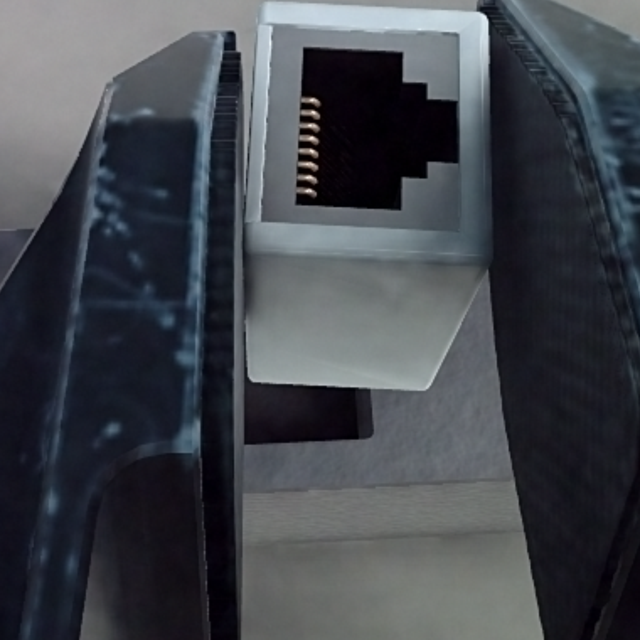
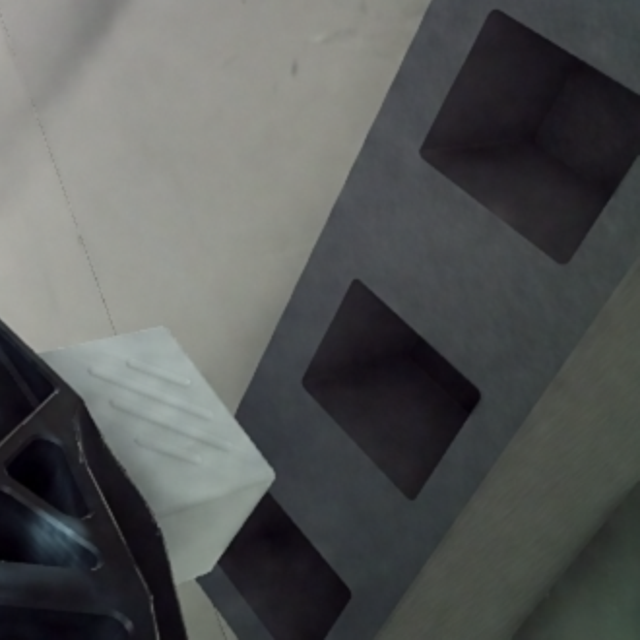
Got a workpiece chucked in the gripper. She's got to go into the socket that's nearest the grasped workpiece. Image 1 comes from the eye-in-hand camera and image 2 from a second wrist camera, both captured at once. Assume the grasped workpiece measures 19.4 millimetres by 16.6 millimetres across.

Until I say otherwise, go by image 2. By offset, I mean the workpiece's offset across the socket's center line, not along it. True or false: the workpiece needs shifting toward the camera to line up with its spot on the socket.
False

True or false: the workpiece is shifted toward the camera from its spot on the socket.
True

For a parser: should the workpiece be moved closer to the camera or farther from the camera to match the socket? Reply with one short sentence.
It should be moved farther from the camera.

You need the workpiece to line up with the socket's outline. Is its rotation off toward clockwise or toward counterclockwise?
It's off toward clockwise.

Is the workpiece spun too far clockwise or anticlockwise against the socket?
clockwise
